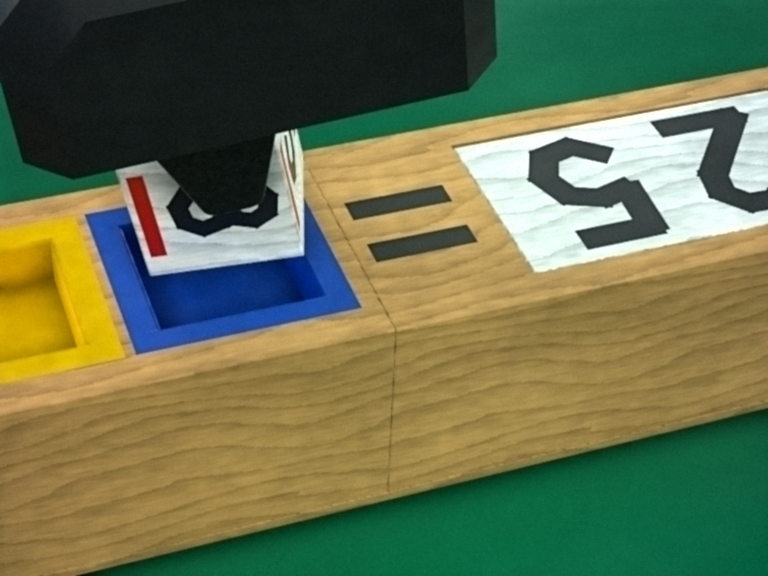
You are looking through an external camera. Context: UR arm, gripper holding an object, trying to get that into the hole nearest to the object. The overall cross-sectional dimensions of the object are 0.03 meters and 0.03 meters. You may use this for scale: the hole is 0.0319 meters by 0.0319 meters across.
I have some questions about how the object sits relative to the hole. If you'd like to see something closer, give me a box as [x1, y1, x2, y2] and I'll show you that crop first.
[50, 10, 480, 440]
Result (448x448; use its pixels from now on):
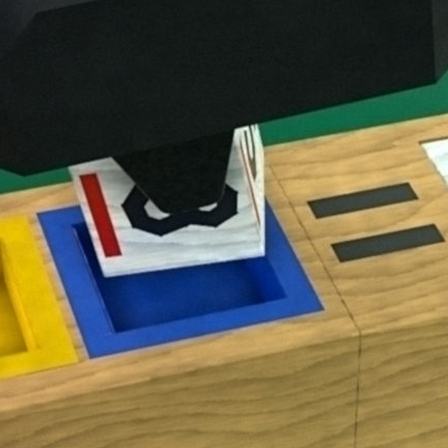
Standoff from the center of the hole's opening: 5.7 mm
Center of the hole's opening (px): (176, 260)
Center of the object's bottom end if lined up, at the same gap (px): (175, 236)
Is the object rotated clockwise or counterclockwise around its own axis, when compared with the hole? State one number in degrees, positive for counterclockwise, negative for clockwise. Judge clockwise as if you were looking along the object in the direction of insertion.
-17.9
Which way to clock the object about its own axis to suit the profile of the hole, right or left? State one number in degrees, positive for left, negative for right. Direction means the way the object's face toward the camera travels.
-17.9
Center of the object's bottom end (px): (186, 213)
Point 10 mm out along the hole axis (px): (175, 218)
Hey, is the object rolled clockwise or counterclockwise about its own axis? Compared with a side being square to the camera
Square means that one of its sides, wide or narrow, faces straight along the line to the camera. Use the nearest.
Clockwise
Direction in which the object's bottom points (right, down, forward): [0.14, 0.71, 0.69]
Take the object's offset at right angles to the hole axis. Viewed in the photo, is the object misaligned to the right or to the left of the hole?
Right
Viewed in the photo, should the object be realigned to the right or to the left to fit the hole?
Left
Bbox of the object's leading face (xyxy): [104, 152, 265, 278]
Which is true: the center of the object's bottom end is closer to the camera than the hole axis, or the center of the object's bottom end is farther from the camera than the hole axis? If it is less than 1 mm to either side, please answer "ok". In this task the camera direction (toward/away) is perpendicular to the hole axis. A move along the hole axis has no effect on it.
Farther
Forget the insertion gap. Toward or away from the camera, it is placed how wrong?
Too far away from the camera
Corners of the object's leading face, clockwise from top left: (112, 173), (263, 152), (265, 257), (104, 278)
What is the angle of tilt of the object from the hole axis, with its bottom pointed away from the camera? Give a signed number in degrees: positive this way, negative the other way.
2.9
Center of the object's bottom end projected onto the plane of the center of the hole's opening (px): (187, 237)
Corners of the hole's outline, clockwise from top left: (72, 225), (233, 195), (285, 296), (114, 332)
